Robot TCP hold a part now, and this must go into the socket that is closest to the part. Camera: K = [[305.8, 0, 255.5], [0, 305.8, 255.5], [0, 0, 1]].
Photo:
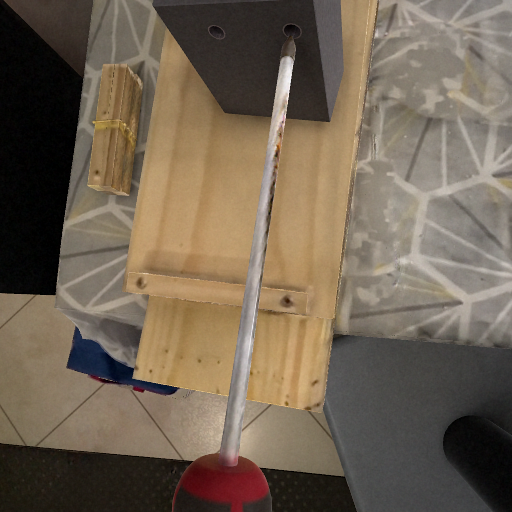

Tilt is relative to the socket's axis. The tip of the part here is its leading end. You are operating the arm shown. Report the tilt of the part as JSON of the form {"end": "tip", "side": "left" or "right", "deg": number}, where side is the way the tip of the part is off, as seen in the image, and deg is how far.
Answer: {"end": "tip", "side": "left", "deg": 7}

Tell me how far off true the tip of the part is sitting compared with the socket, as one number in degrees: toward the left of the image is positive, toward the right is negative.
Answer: 7°

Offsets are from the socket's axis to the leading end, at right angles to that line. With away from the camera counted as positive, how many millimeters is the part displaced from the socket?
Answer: -4 mm

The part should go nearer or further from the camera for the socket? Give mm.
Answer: Further, 4 mm.

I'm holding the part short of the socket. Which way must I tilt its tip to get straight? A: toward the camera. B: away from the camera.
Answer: A

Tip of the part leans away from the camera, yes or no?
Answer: Yes

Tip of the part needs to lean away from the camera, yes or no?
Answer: No
